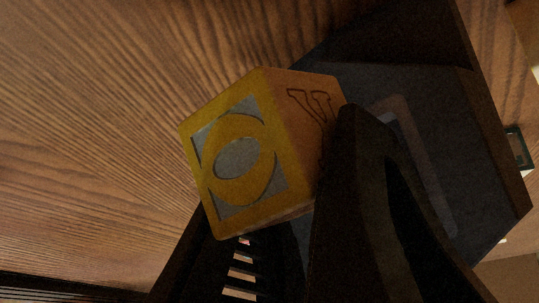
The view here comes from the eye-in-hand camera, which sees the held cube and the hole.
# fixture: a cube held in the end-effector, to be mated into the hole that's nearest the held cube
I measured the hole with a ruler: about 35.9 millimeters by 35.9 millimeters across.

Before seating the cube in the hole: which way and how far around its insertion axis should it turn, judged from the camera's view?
clockwise 2.8°

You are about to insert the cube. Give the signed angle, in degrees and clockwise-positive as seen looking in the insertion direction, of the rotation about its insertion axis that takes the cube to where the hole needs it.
+2.8°

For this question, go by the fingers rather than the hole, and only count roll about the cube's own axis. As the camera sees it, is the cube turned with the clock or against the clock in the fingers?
against

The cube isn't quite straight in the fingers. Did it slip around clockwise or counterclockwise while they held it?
It slipped around counterclockwise, 2.5 degrees.

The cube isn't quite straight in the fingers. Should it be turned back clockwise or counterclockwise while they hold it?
It should be turned back clockwise, 2.5 degrees.

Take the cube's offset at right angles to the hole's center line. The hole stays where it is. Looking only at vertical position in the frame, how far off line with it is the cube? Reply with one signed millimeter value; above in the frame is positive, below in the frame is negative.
+12.8 mm

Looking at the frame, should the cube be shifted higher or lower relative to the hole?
Lower

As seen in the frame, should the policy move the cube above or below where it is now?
Below
